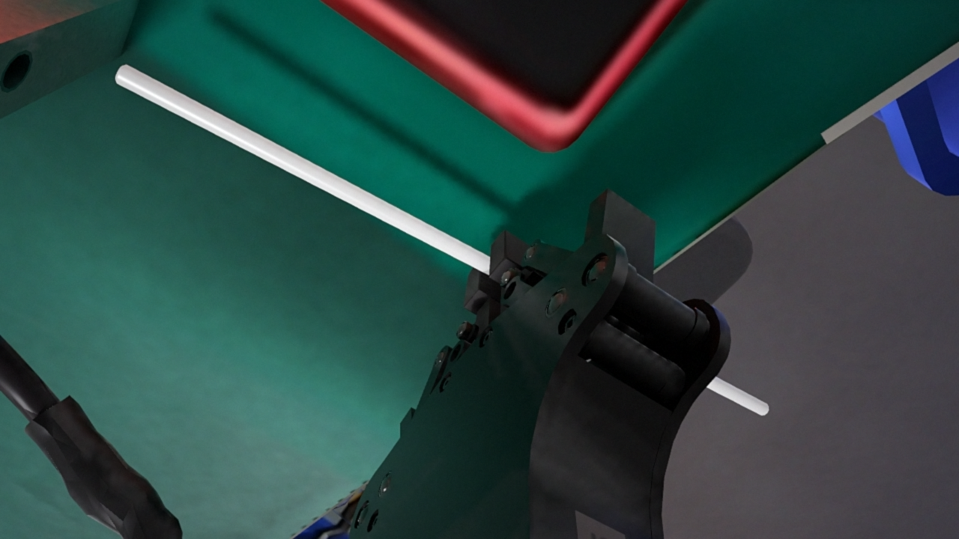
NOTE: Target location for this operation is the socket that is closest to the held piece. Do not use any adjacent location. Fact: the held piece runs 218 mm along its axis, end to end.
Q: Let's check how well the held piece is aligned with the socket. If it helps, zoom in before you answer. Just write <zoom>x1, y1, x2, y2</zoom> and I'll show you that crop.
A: <zoom>0, 0, 350, 350</zoom>
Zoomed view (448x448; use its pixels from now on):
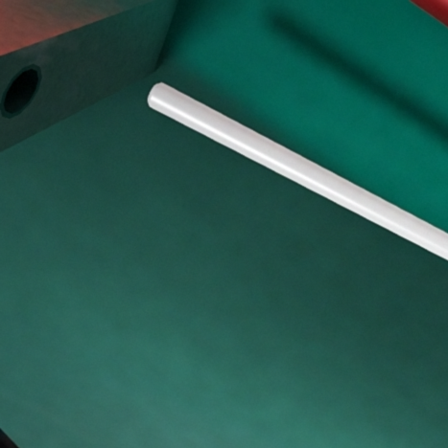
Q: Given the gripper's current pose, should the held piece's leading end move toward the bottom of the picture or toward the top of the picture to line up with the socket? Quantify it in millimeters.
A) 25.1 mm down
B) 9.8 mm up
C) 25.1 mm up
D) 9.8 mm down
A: D
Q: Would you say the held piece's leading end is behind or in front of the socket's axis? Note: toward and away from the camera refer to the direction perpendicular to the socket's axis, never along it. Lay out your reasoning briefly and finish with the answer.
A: Leading end at (152, 92), socket at (21, 91)
Gap along the axis ≈ 10.3 mm
Pushed straight in, it lands at (88, 56)
Its miss has a component of 39.5 px away from the viewer
Scale that way ≈ 2.87 px/mm
Offset = 39.5 / 2.87 = 13.8 mm
Answer: behind
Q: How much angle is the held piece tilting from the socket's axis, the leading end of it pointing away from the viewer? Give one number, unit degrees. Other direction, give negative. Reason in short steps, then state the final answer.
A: If it were straight, the held piece would be seen about 74° from end-on
It's seen about 78° from end-on
Its rear end leans 78 - 74 = 4° away from the viewer, so its leading end points toward the viewer
Answer: -4
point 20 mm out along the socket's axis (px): (159, 165)
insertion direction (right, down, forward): [-0.82, -0.47, -0.32]
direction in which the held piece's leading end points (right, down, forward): [-0.82, -0.42, -0.38]
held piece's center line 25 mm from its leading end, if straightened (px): (294, 173)
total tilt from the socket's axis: 4°
